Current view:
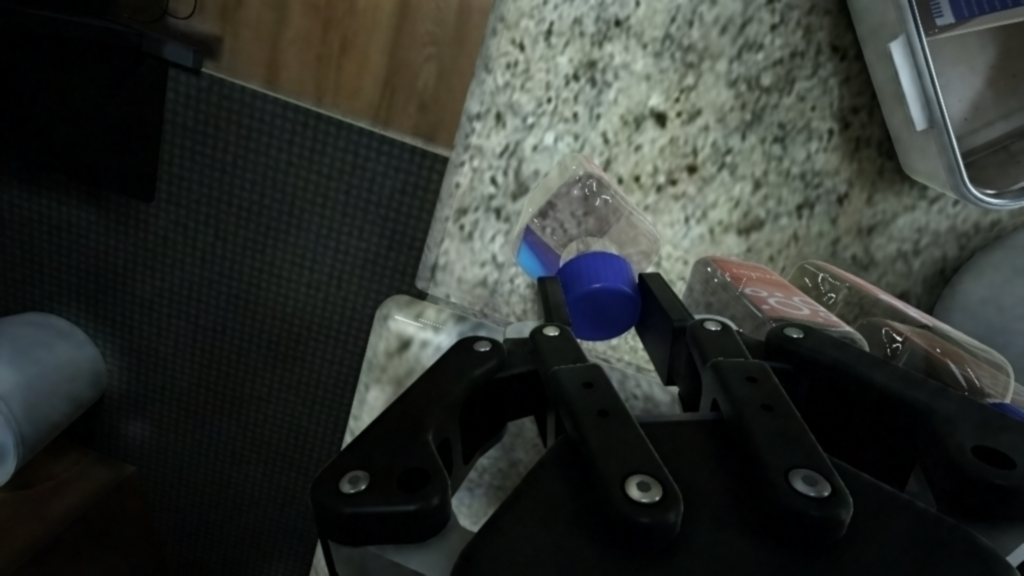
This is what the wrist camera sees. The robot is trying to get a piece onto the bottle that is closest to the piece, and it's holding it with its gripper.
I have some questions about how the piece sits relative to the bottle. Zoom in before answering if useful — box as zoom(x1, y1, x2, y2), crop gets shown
zoom(540, 180, 700, 340)
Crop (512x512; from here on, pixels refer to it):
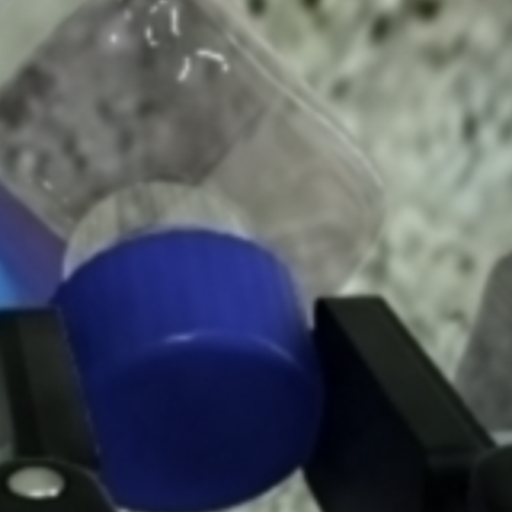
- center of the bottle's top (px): (168, 322)
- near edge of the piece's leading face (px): (147, 233)
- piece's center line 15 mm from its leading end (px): (190, 424)
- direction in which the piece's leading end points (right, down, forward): [-0.03, -0.70, 0.72]
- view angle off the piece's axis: 45 degrees
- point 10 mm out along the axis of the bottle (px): (174, 349)
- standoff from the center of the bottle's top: 10.6 mm
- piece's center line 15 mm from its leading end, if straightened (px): (181, 376)
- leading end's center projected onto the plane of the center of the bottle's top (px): (164, 302)
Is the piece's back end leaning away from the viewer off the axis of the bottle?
yes
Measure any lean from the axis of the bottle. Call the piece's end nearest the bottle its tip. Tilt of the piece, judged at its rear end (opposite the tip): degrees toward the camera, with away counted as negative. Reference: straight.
-25°
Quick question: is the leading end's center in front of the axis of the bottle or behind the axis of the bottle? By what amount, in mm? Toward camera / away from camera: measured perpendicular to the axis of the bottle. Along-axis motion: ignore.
in front, 2.7 mm
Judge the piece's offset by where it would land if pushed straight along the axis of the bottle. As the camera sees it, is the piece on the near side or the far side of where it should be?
the near side
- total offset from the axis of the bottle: 2.7 mm
